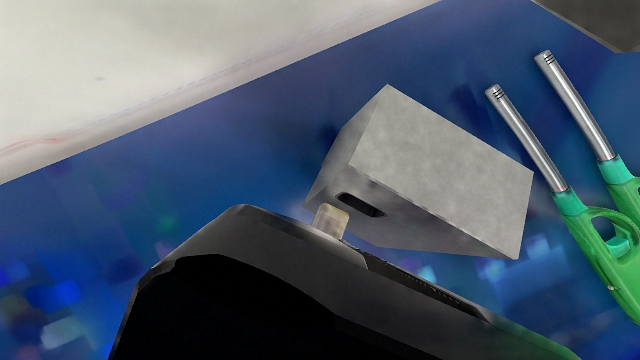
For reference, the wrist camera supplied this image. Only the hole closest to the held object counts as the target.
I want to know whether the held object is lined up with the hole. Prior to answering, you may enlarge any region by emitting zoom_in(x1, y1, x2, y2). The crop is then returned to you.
zoom_in(270, 150, 400, 280)
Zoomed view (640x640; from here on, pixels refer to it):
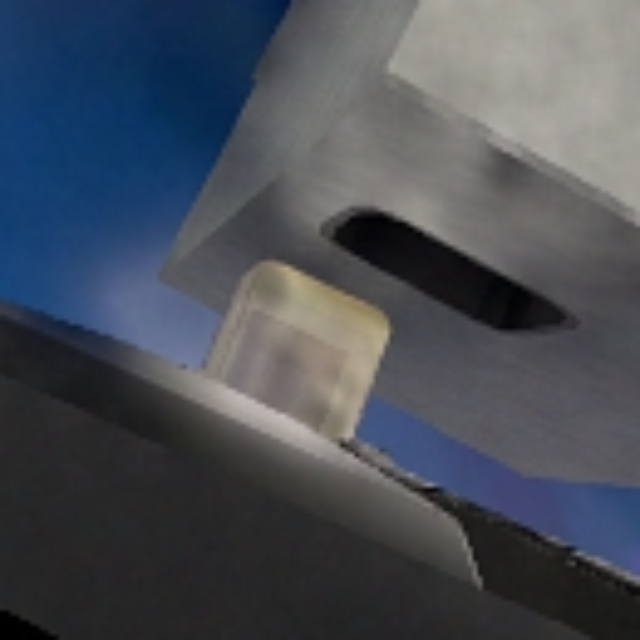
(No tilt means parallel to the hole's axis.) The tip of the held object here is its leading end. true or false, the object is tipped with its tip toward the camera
false
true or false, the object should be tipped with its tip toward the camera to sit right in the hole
true
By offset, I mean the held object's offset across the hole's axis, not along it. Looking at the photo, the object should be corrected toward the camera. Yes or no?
Yes
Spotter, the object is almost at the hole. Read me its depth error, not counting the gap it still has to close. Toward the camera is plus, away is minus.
-11.4 mm
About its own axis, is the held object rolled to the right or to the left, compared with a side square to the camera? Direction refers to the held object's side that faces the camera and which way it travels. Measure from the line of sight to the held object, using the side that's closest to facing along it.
Right
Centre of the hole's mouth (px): (442,275)
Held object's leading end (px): (319,289)
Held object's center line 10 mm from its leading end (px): (281,387)
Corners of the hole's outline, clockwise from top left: (319,235), (372,205), (582,320), (501,334)
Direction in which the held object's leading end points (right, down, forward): [0.37, -0.85, 0.38]
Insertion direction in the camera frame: [0.43, -0.85, 0.31]
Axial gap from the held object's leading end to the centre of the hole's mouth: 3.1 mm
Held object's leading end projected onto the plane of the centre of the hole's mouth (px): (332,261)
